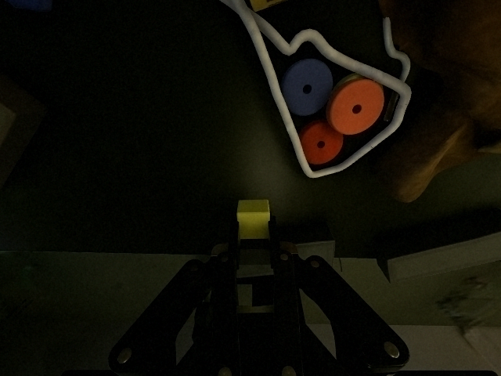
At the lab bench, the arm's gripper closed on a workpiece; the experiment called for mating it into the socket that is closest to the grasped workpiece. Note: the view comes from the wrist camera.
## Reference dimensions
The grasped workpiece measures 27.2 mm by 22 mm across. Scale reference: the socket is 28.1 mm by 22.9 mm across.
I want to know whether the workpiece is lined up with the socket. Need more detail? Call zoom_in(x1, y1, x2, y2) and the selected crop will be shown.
zoom_in(200, 180, 300, 280)
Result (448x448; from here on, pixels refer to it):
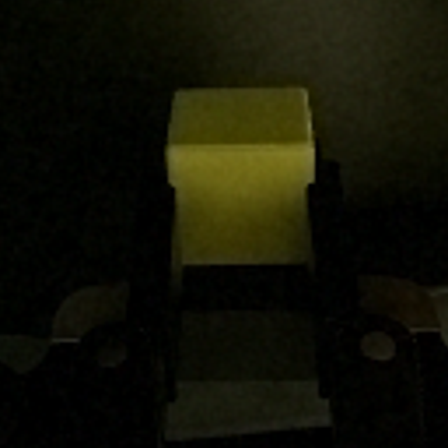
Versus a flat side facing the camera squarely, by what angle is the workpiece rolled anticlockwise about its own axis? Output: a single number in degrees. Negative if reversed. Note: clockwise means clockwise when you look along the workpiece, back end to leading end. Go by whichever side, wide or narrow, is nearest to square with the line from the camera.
-2
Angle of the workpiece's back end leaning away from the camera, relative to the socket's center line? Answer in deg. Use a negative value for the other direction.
6
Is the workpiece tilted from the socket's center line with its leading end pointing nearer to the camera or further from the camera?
Nearer
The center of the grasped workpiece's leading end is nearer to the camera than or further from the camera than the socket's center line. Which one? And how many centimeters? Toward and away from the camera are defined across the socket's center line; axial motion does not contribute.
Nearer, 0.80 cm
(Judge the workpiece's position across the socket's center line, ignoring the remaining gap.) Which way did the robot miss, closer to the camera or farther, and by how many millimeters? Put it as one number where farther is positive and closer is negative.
-8.0 mm
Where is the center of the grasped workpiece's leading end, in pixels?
(244, 230)
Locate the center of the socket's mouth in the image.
(232, 226)
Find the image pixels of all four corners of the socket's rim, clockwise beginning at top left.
(172, 191), (294, 189), (300, 265), (164, 268)
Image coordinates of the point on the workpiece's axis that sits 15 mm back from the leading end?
(241, 170)
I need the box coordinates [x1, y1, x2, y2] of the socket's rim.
[164, 189, 300, 268]
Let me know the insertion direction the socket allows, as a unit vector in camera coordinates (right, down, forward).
[0.04, 0.85, 0.53]
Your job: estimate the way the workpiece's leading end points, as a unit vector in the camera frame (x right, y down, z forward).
[0.04, 0.89, 0.44]
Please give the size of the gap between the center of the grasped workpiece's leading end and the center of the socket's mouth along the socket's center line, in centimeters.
0.67 cm
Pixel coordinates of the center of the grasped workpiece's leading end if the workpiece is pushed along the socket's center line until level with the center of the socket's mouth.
(245, 253)
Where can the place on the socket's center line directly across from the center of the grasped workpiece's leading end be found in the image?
(231, 203)
